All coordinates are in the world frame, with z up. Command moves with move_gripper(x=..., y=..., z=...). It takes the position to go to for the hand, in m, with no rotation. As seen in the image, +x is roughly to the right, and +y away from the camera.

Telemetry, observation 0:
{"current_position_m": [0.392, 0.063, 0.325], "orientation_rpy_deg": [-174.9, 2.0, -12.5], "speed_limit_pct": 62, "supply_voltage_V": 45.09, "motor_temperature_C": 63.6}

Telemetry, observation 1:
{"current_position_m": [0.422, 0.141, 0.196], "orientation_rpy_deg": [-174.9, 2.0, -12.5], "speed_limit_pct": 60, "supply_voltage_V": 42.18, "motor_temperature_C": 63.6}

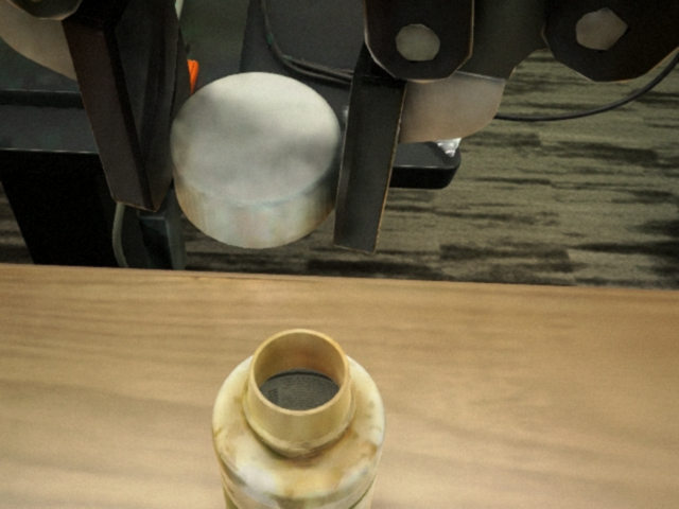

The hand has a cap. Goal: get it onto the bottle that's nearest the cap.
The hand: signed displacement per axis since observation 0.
[0.030, 0.078, -0.129]
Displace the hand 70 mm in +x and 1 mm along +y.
move_gripper(x=0.492, y=0.142, z=0.196)
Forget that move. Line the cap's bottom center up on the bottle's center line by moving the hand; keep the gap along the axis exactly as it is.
move_gripper(x=0.429, y=0.138, z=0.196)
